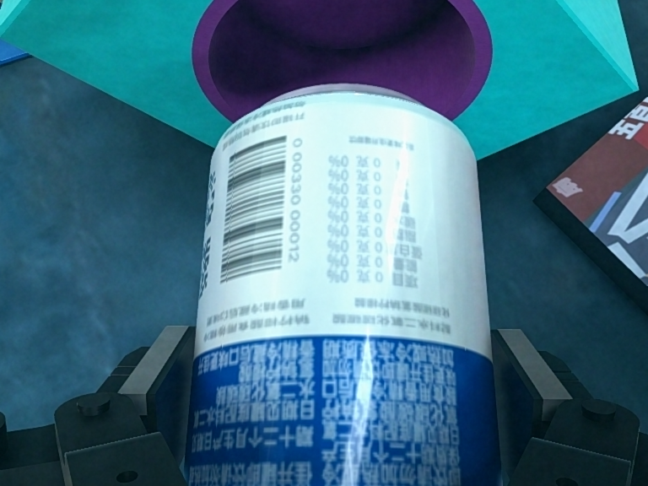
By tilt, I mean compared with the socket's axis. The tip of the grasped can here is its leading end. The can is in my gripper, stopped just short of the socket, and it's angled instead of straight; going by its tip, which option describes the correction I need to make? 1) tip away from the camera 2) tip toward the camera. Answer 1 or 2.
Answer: 1

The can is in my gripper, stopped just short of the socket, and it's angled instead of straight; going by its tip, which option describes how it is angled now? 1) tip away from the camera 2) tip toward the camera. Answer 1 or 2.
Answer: 2
